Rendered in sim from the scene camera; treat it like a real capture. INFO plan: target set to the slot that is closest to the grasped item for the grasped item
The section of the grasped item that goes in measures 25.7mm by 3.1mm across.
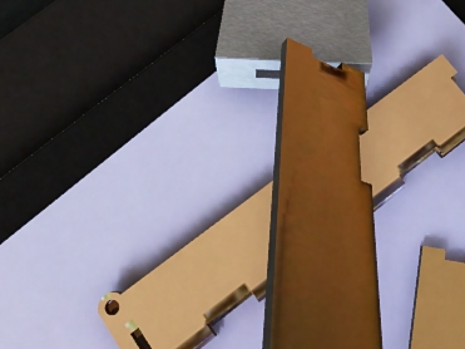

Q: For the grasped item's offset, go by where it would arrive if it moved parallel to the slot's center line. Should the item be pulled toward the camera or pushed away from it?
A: pushed
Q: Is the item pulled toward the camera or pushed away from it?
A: pulled
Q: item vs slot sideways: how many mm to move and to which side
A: 7.0 mm, left
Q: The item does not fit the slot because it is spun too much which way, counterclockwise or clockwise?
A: clockwise
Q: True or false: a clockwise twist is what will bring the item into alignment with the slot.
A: False
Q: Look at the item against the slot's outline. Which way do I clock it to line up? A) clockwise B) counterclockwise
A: B
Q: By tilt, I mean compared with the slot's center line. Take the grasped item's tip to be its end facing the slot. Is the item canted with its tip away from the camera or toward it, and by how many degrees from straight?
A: Tip toward the camera, 2°
